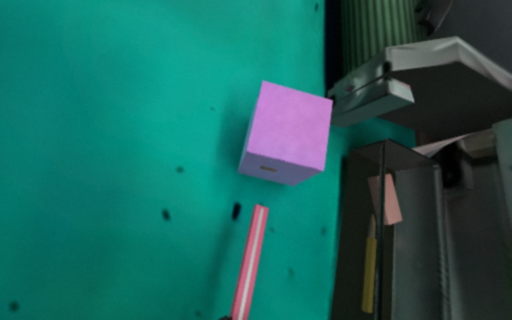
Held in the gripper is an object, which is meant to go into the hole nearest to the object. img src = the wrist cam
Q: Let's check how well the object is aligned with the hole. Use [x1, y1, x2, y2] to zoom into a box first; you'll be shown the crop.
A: [210, 130, 330, 250]
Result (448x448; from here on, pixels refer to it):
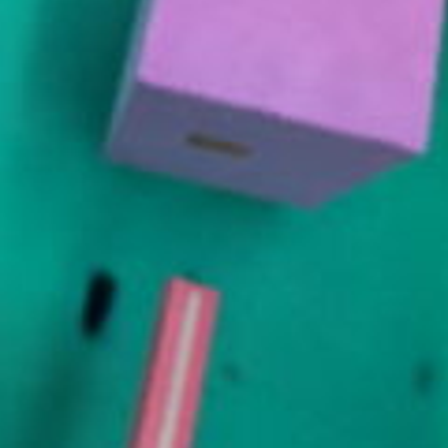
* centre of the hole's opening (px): [217, 145]
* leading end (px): [192, 286]
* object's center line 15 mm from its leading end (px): [177, 360]
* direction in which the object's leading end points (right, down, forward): [0.20, -0.84, 0.51]
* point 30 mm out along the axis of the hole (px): [189, 286]
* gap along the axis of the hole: 30.0 mm
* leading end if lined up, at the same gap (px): [189, 286]
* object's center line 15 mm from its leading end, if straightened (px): [177, 363]
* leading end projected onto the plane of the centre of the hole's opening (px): [220, 145]
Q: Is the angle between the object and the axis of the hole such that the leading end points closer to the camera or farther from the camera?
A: farther
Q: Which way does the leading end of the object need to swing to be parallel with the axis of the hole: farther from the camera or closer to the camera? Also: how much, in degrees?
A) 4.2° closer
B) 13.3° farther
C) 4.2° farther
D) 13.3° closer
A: D
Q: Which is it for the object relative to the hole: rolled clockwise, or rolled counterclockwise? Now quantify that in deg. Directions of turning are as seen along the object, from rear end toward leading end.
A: Can't tell exactly from this view: probably between 27.0° clockwise and 7.0° counterclockwise. I'd look again from closer, or from another side.
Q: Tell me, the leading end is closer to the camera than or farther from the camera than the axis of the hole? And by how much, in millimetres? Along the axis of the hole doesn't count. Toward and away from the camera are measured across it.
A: Unclear from this view: probably between 3.0 mm closer and 10.0 mm farther. I'd look again from closer, or from another side.
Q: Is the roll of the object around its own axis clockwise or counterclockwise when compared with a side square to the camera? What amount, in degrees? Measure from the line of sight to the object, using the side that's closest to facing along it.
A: Hard to tell from this view: somewhere between 25.0° clockwise and 9.0° counterclockwise. I'd look again from closer, or from another side.
